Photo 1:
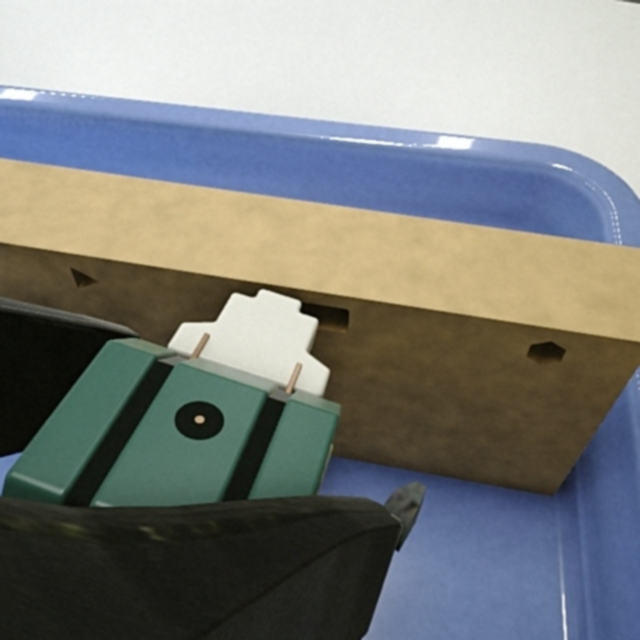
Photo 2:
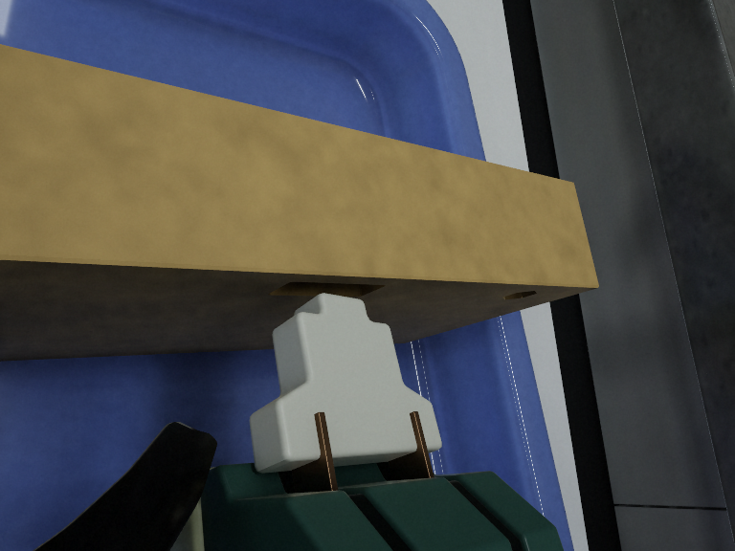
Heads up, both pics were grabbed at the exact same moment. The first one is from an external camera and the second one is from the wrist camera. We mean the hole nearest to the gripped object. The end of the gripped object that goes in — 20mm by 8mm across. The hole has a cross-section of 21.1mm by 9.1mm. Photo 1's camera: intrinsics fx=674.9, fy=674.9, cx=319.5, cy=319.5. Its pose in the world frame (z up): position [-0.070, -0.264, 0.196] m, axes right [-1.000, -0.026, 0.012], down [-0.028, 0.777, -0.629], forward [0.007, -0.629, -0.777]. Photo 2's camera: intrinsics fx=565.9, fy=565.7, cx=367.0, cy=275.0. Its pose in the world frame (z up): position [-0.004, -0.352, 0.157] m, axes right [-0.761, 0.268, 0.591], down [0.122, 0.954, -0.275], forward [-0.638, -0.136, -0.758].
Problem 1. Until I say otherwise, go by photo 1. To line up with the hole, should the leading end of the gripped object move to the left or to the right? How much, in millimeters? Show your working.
Leading end at [279, 307], hole at [305, 314]
Gap along the axis ≈ 4.5 mm
Pushed straight in, it lands at [283, 292]
Its miss has a component of 26.9 px to the left
Scale that way ≈ 4.25 px/mm
Offset = 26.9 / 4.25 = 6.3 mm
Answer: Right, 6.3 mm
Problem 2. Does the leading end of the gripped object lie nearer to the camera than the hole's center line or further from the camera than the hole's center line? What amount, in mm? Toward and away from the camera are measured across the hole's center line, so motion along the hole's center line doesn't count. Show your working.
Photo 1: leading end at [279, 307], hole at [305, 314]
Photo 2: leading end at [328, 304], hole at [328, 289]
Let g be the gap along the axis, d the offset away from photo 1's camera, and s the offset to the right in photo 1
s ≈ -6.3 mm
In photo 1 it looks -0.2 mm out along the axis: 0.78 g + 0.62 d + 0.02 s = -0.2
In photo 2 it looks -0.3 mm across the axis (right is positive): -0.72 d + 0.7 s = -0.3
Solving: g = 4.4 mm, d = -5.7 mm
Answer: Nearer, 5.7 mm
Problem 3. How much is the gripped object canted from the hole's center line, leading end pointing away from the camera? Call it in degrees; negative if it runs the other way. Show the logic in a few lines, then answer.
If it were straight, the gripped object would be seen about 52° from end-on
It's seen about 41° from end-on
Its back end leans 52 - 41 = 11° nearer to the camera, so its leading end points further from the camera
Answer: 11
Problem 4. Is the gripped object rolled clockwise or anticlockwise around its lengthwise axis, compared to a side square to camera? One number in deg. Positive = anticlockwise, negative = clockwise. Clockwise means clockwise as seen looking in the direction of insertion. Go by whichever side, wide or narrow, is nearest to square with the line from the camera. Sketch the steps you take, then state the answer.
Across its leading end, its midline runs from [258, 300] to [299, 313]
Square to the camera, that would run from [259, 297] to [298, 316]
So it's rolled about 11° anticlockwise
Answer: 11
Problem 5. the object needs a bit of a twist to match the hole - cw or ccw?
ccw
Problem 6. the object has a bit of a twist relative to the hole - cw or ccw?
cw
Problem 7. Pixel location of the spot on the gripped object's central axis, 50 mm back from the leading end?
[194, 480]
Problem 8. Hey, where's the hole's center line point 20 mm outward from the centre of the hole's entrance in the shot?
[286, 383]
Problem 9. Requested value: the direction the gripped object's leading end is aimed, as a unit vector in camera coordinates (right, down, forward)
[0.25, -0.61, 0.75]
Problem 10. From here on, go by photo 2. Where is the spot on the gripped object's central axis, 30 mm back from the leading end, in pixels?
[364, 488]
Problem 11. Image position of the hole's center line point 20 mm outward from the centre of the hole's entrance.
[341, 398]
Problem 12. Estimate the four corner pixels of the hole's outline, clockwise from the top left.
[266, 295], [290, 281], [387, 285], [359, 296]
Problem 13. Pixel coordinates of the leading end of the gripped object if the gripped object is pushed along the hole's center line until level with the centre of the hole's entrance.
[325, 279]
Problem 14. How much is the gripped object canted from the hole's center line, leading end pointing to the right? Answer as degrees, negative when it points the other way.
-4
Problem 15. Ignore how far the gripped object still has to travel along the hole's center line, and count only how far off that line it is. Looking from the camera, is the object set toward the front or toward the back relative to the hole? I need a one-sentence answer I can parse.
It is set toward the front.
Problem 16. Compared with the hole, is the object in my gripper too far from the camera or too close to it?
It's too close to the camera.
